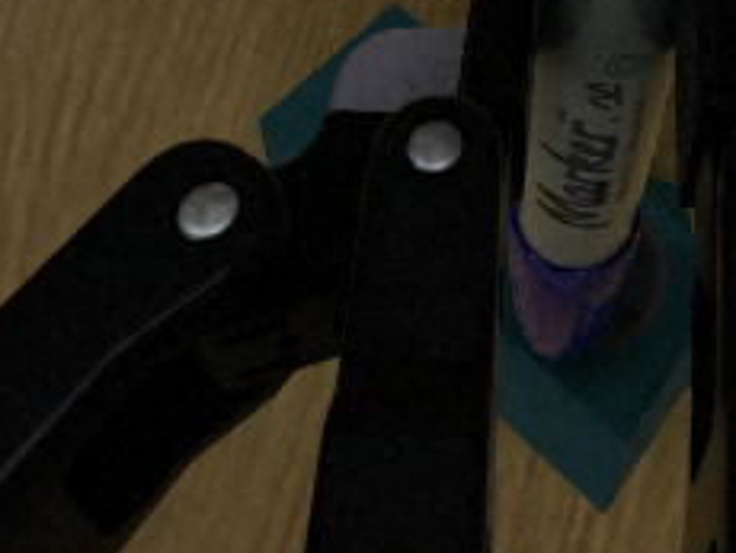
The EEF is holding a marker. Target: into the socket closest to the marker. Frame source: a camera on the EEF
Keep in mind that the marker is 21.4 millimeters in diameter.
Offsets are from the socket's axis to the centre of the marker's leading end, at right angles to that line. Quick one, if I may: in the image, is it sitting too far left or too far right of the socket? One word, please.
left

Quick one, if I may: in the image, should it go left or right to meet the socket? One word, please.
right

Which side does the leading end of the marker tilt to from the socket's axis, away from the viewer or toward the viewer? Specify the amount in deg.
Away, 2°

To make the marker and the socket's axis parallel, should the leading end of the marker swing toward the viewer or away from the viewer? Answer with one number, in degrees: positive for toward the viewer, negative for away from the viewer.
2

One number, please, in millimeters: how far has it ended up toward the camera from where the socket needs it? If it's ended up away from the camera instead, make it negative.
+13.5 mm

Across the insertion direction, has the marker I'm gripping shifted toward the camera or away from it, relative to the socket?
It has shifted toward the camera.

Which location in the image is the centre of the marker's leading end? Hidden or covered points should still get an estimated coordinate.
[560, 315]

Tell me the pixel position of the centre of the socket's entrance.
[596, 269]

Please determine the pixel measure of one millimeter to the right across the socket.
5.0

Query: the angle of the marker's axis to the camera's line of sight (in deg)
20°

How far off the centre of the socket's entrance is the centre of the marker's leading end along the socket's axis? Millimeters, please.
8.7 mm

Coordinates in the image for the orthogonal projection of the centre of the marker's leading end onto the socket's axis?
[600, 249]

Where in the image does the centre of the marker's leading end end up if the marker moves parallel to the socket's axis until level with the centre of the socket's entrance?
[557, 334]
